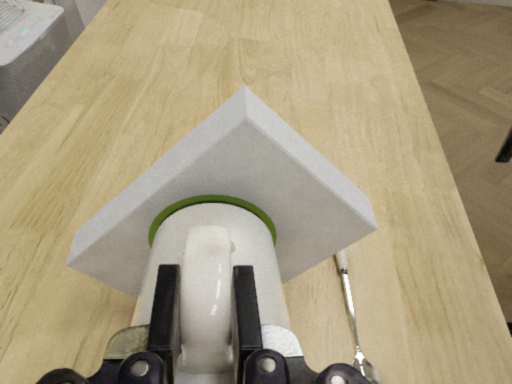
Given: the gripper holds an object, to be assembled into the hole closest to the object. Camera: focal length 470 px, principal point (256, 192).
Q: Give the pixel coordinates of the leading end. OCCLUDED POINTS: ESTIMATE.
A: (213, 245)
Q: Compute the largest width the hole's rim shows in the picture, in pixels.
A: 113
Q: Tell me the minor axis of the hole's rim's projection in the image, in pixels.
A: 74
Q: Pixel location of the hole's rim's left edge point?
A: (156, 240)
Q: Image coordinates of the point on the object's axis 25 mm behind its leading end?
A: (212, 279)
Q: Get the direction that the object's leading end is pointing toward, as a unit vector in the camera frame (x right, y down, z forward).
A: [-0.05, -0.63, 0.77]
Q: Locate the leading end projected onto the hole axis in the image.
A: (212, 263)
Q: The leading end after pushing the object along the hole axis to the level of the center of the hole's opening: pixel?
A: (214, 222)
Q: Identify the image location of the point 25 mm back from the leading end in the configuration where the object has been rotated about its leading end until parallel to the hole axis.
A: (213, 281)
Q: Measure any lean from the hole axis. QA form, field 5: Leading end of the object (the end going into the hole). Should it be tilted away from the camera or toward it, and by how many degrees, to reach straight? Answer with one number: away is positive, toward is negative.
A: -4°
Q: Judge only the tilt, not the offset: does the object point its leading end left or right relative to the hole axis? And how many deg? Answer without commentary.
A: 1° right
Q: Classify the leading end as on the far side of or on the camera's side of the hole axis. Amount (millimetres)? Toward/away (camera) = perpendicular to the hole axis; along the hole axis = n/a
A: 16.4 mm to the camera's side
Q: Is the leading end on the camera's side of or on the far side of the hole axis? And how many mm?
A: 16.4 mm to the camera's side
